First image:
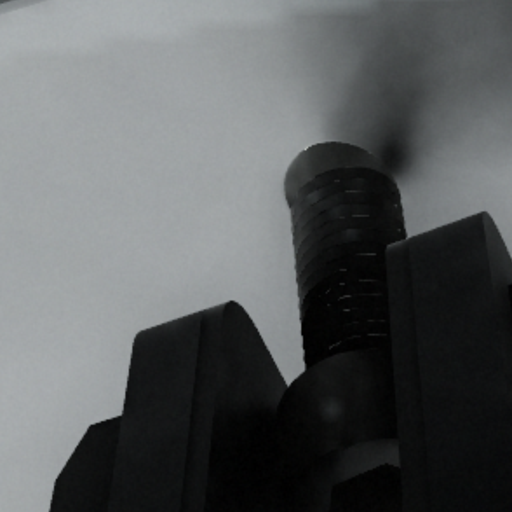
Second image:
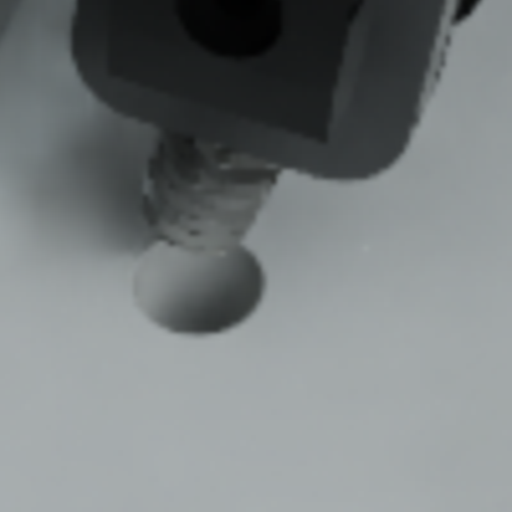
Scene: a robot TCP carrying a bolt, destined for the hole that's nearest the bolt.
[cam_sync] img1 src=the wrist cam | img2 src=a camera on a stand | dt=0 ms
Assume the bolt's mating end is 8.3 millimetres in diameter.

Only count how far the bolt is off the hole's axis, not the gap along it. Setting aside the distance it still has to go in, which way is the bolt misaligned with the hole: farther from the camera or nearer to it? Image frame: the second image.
Farther
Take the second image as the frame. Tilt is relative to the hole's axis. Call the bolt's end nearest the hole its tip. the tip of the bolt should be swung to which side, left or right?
right
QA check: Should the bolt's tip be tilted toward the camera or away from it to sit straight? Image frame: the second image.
The tip should be tilted 7.1° away from the camera.
